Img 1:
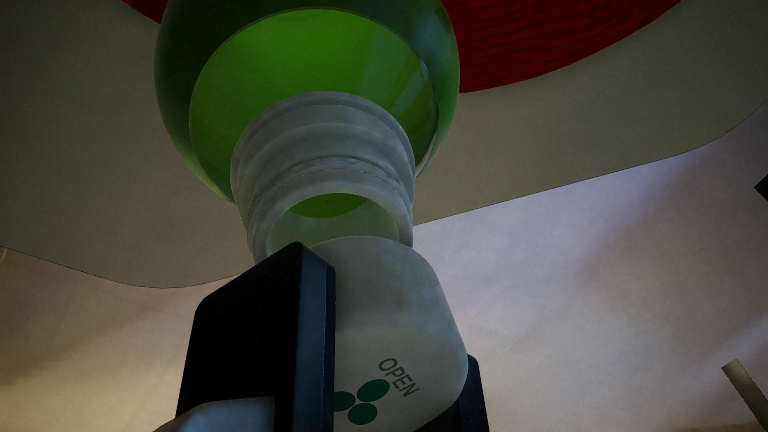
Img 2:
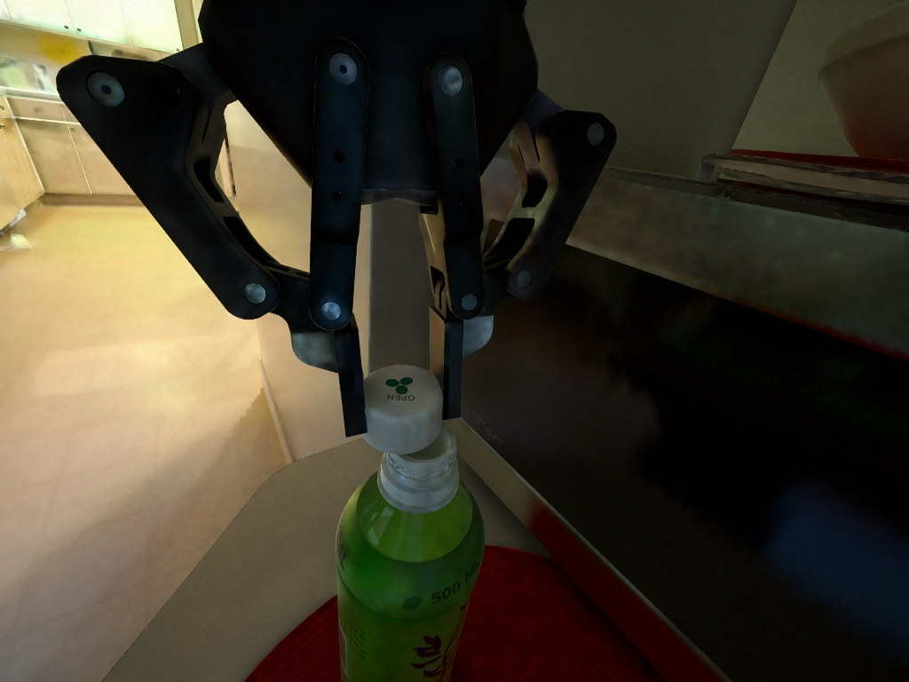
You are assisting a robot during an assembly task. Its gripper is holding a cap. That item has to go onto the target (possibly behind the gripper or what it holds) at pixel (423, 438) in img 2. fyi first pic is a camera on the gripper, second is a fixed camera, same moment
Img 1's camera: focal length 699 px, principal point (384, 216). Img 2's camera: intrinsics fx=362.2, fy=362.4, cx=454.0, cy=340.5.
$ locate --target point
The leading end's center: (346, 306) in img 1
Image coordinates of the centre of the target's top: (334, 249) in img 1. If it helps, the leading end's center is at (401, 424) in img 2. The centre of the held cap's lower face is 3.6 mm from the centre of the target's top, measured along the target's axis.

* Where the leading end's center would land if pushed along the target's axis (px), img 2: (400, 431)

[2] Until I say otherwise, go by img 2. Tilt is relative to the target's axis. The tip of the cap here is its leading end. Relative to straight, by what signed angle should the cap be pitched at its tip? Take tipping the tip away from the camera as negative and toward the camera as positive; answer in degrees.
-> +3°

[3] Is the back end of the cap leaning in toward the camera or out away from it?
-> toward
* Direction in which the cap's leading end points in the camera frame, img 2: [-0.08, 0.84, 0.53]
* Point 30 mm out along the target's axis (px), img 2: (430, 371)
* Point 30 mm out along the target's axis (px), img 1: (356, 406)
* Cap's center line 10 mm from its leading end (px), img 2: (401, 404)

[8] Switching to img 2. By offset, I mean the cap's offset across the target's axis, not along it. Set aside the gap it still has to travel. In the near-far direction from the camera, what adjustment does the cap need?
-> Move it nearer the camera.

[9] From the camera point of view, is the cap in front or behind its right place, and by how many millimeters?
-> Behind, 3 mm
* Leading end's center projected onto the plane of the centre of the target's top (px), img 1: (344, 291)

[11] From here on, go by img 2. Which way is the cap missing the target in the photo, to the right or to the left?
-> It's missing it to the left.

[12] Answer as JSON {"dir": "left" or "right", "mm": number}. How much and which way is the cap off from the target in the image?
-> {"dir": "left", "mm": 9}
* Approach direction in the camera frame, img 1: [-0.14, -0.59, 0.79]

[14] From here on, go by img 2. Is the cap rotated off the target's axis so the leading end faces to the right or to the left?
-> Right
